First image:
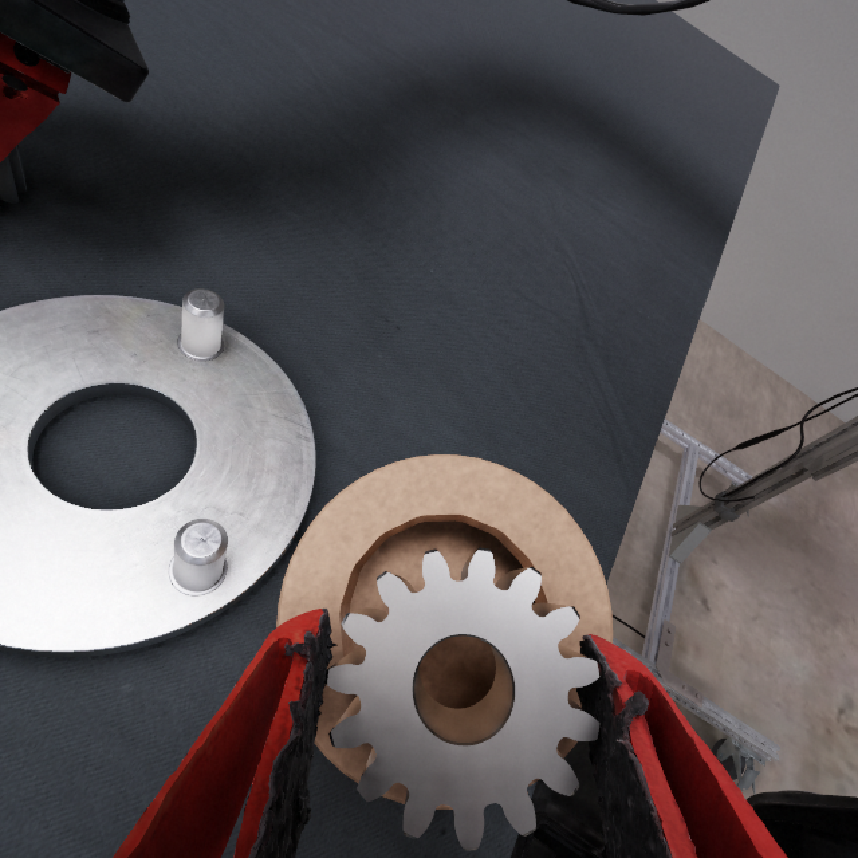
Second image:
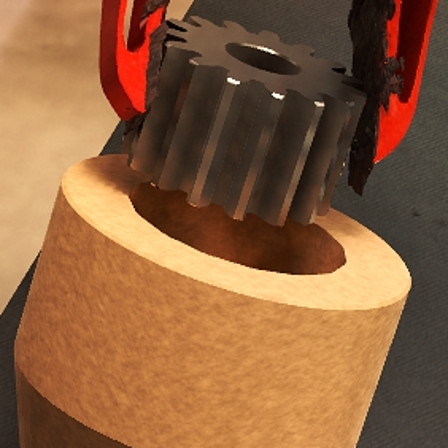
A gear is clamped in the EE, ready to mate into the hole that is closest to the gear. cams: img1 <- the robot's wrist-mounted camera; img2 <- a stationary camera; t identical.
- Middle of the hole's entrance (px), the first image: [444, 619]
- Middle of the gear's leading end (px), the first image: [457, 666]
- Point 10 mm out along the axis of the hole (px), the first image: [445, 623]
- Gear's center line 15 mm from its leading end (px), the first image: [460, 677]
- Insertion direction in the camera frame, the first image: [0.01, 0.25, 0.97]
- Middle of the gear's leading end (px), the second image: [223, 179]
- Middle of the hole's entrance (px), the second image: [238, 225]
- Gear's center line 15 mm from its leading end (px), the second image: [246, 109]
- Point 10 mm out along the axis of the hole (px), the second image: [253, 178]
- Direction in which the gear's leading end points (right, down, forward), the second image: [-0.30, 0.89, 0.34]
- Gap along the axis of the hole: 6 mm
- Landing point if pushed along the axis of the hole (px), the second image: [215, 207]
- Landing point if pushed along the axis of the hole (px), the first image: [456, 661]
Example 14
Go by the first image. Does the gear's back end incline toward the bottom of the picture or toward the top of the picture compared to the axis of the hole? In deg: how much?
1° up
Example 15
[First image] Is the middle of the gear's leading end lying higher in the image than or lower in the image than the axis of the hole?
Lower
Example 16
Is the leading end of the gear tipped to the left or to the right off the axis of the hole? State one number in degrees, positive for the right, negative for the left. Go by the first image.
0
